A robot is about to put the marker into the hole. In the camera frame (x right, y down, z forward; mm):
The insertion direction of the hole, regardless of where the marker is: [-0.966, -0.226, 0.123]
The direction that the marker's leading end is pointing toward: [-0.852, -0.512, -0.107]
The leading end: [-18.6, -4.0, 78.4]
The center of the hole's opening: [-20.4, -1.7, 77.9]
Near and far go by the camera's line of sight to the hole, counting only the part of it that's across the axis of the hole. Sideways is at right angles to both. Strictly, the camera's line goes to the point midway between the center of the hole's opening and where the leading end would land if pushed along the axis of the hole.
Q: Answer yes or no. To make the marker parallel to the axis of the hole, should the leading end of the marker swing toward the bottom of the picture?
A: yes

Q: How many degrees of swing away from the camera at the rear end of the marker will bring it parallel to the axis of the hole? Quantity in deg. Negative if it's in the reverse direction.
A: -14

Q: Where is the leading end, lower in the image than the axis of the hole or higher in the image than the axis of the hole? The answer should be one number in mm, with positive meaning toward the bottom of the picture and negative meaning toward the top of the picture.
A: -3

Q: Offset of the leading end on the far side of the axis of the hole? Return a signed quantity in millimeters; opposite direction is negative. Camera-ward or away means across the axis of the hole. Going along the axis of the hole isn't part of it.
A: 1
